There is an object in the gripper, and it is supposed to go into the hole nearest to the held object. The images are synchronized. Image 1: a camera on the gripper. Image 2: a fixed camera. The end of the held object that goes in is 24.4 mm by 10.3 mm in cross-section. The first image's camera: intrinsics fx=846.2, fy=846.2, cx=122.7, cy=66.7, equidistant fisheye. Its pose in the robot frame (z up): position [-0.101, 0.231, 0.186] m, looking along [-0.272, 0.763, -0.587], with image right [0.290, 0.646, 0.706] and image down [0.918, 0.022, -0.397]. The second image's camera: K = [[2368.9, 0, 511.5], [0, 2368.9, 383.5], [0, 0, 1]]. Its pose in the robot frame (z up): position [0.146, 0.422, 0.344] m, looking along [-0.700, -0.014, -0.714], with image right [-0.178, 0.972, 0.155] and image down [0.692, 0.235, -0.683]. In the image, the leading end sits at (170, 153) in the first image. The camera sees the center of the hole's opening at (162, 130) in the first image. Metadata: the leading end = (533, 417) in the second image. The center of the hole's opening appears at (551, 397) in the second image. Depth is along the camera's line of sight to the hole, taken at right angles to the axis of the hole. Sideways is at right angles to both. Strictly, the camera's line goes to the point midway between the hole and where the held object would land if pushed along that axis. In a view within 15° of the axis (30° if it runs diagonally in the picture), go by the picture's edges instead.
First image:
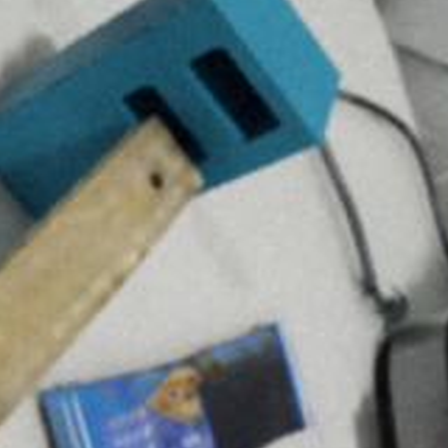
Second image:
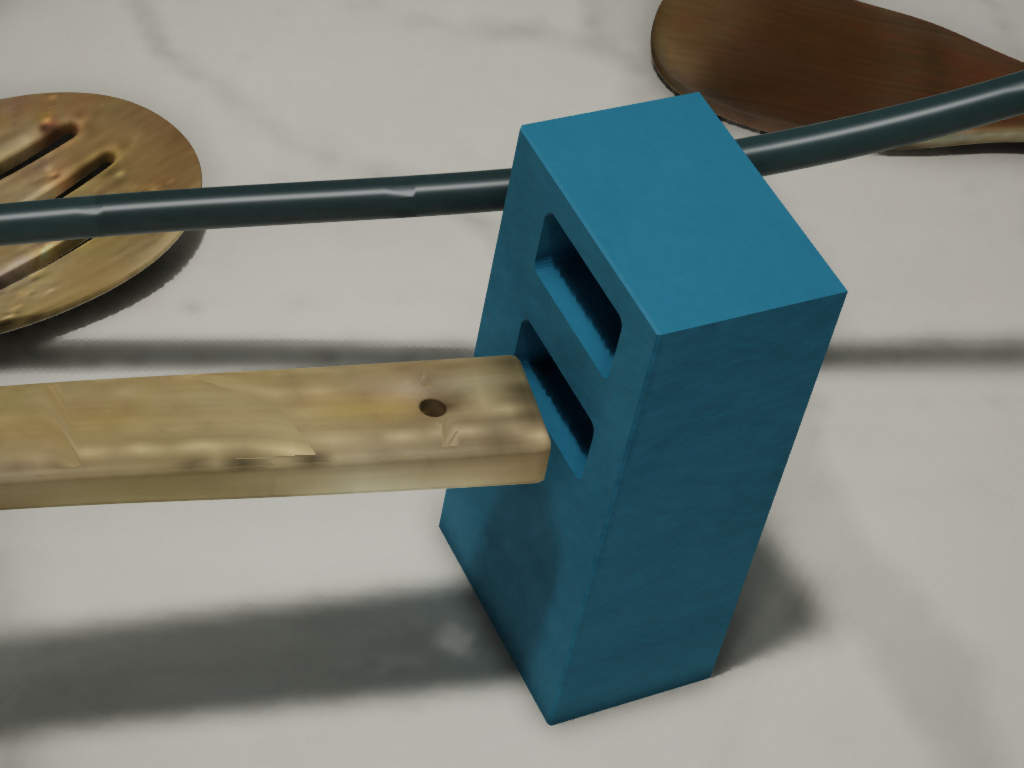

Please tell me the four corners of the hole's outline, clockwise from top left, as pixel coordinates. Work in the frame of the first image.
(112, 102), (150, 82), (211, 158), (173, 175)

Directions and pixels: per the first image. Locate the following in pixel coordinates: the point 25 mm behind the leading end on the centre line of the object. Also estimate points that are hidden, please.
(130, 196)

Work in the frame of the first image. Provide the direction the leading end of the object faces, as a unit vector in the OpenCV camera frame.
[0.46, -0.36, 0.81]

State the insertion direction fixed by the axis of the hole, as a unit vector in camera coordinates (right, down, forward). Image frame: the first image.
[0.36, -0.52, 0.78]

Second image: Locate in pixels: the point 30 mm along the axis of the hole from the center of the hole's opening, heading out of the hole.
(396, 434)

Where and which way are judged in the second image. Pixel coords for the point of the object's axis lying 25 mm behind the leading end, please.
(394, 428)

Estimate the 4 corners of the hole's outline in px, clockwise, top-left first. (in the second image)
(523, 312), (595, 427), (580, 484), (510, 369)

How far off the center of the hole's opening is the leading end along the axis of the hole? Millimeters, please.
6.3 mm

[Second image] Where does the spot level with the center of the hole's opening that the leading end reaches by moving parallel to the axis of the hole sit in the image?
(565, 409)

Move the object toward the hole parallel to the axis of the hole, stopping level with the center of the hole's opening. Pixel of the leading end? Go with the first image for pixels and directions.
(177, 140)

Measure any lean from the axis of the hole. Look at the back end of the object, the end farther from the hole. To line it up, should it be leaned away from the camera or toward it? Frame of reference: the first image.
Away

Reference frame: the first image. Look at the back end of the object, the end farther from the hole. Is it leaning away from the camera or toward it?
Toward it

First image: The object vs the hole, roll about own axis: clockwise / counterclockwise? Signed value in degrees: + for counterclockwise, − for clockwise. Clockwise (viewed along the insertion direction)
5

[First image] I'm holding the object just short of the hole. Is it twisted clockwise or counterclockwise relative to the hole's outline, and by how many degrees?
Counterclockwise, 5 degrees.

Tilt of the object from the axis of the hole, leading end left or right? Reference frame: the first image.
Right

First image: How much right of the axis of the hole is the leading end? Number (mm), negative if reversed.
5.3

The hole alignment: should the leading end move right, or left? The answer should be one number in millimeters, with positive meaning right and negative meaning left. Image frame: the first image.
-5.3
